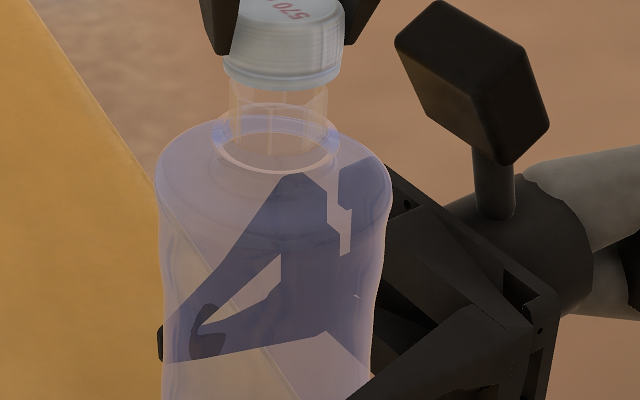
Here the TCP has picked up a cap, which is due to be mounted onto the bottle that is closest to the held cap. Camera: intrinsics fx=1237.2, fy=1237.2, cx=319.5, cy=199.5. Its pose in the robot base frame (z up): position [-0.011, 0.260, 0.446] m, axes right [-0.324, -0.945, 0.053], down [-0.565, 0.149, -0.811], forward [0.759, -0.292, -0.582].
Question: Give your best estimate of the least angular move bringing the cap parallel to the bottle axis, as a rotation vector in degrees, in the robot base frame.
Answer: [-1, -7, 0]
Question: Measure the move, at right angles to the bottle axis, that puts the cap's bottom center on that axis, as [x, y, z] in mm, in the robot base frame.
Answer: [1.8, 0.2, 0.0]
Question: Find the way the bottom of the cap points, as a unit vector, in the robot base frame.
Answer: [-0.12, 0.02, -0.99]
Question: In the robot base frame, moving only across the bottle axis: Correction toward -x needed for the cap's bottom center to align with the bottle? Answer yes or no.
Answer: no
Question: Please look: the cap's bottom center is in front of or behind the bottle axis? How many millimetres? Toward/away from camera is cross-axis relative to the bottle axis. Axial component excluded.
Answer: in front, 1.6 mm
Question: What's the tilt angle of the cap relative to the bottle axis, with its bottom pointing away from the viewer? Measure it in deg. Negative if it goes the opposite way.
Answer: -6.7
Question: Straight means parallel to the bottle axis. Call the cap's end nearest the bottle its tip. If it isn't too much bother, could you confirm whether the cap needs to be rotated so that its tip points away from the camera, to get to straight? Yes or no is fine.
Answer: Yes
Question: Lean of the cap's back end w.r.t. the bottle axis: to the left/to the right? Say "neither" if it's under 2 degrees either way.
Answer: neither
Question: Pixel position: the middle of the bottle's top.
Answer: (278, 84)
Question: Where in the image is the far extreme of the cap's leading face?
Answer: (282, 46)
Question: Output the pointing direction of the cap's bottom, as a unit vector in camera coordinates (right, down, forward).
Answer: [-0.03, 0.87, 0.48]
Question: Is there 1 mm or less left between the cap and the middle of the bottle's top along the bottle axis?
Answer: no
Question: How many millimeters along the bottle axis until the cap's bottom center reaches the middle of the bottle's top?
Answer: 6.2 mm
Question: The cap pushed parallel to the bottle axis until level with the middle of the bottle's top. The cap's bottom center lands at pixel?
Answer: (281, 87)
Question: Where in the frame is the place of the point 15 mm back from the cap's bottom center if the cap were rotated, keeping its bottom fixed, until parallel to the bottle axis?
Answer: (283, 19)
